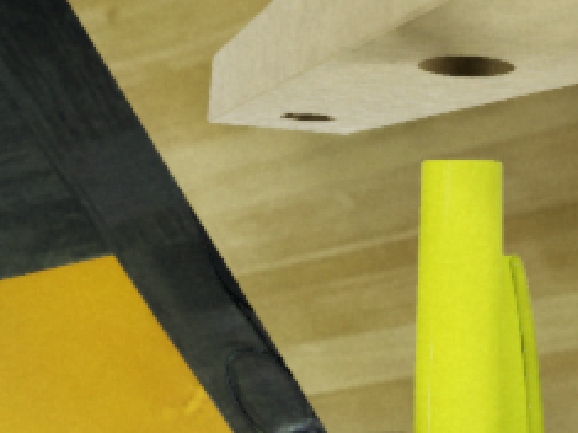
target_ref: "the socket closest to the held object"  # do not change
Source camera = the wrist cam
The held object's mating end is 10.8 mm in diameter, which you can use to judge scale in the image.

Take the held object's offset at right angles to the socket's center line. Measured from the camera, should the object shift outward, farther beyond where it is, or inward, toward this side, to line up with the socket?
Outward

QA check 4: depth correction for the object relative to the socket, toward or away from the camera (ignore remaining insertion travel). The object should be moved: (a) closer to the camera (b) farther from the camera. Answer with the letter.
b
